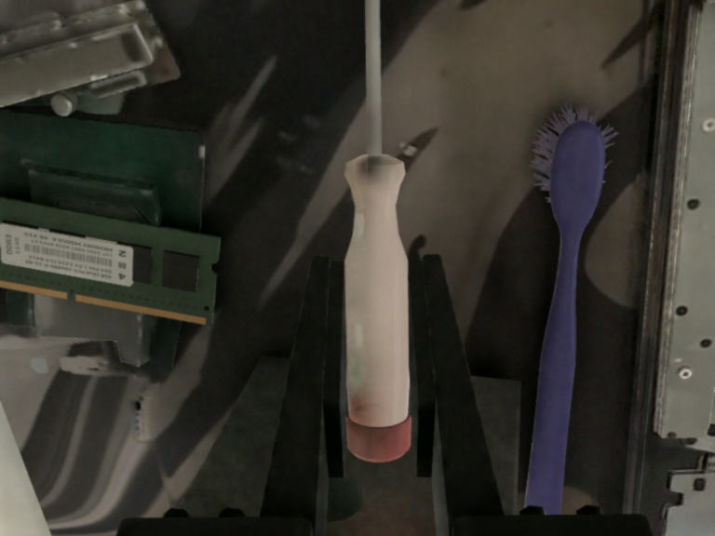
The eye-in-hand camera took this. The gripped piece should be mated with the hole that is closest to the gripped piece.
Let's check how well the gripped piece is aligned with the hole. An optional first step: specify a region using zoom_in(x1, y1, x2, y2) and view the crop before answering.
zoom_in(220, 106, 650, 536)
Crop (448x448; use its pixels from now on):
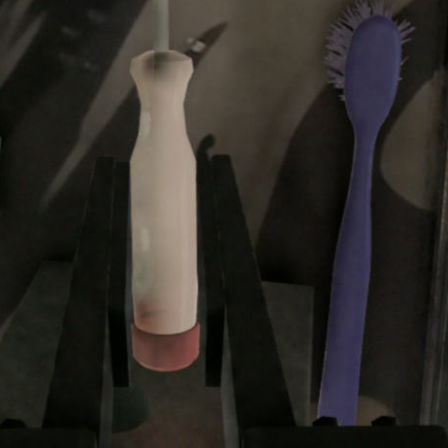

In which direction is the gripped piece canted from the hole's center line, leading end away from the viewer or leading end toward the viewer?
Toward

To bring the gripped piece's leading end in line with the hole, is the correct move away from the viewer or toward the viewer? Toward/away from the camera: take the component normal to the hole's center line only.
Away

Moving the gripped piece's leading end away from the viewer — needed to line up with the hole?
Yes

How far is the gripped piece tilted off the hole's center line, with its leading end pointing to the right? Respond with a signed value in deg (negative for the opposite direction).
-1

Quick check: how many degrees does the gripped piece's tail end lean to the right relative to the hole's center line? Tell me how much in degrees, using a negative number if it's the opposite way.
1

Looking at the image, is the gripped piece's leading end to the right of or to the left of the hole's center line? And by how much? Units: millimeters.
12.0 mm right

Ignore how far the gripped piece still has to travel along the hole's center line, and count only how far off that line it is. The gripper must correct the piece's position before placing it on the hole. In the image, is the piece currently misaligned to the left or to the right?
To the right
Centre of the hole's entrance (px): [115, 405]
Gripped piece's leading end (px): [165, 358]
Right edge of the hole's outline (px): [151, 404]
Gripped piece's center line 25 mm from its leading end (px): [164, 253]
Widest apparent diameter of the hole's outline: 72 px
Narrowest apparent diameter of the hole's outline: 52 px
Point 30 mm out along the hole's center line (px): [109, 305]
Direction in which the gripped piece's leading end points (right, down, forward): [0.02, 0.97, 0.23]
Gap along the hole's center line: 17.3 mm
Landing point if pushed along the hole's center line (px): [166, 415]
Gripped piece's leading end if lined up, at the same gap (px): [112, 349]
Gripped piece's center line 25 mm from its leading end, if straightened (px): [163, 266]
